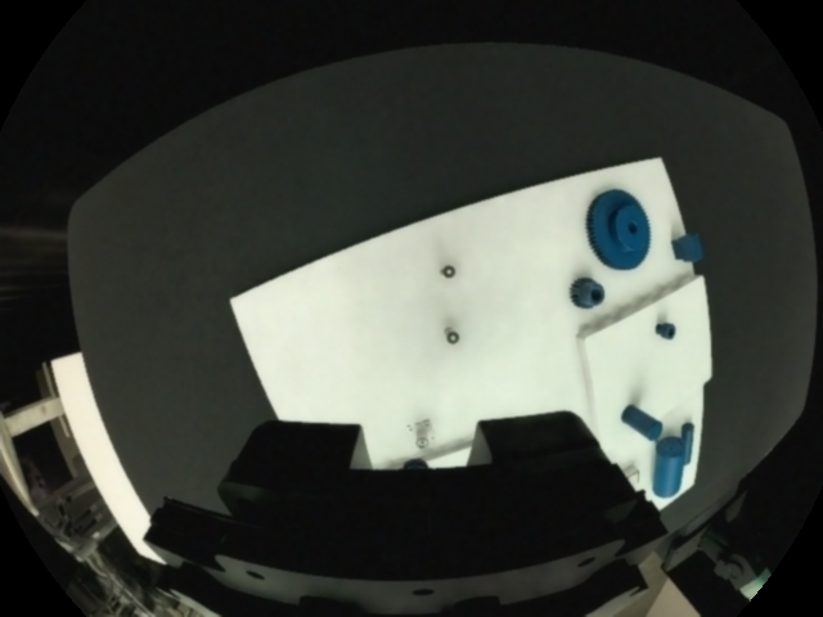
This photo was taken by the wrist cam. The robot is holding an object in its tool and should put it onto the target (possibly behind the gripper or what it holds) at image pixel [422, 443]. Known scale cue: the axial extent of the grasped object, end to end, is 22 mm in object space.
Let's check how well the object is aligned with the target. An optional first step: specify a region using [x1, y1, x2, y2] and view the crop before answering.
[330, 380, 460, 510]
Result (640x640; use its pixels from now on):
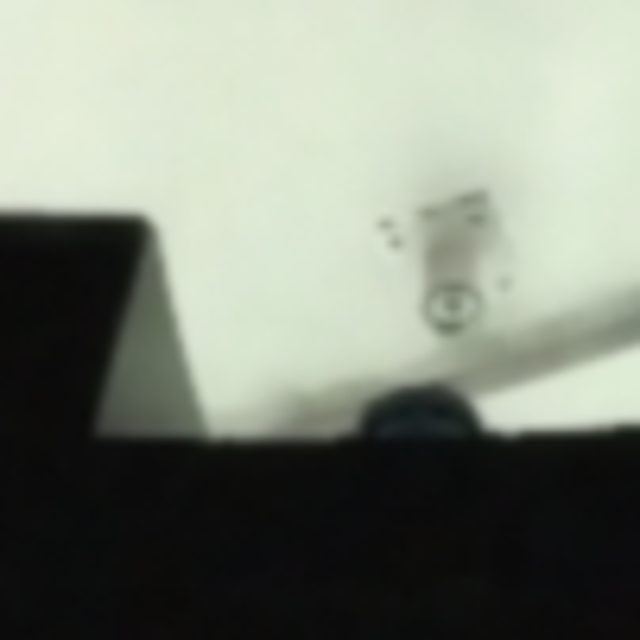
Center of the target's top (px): [454, 312]
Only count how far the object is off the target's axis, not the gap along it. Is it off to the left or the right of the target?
left
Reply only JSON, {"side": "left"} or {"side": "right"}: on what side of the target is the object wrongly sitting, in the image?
{"side": "left"}
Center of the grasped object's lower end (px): [419, 433]
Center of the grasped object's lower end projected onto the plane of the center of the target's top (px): [413, 244]
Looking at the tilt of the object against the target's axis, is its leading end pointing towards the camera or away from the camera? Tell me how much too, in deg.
Unclear from this view: somewhere between 7 degrees towards and 22 degrees away. I'd look again from closer, or from another side.
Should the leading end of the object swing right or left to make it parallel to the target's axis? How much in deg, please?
Hard to tell from this view: somewhere between 18 degrees left and 12 degrees right. I'd look again from closer, or from another side.
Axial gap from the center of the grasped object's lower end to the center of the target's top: 45.6 mm
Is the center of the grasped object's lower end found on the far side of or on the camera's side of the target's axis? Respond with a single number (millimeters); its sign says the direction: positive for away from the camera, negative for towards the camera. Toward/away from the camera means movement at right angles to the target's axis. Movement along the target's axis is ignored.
-11.3
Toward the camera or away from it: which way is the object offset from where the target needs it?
Toward
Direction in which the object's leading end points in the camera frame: [-0.01, -0.14, 0.99]
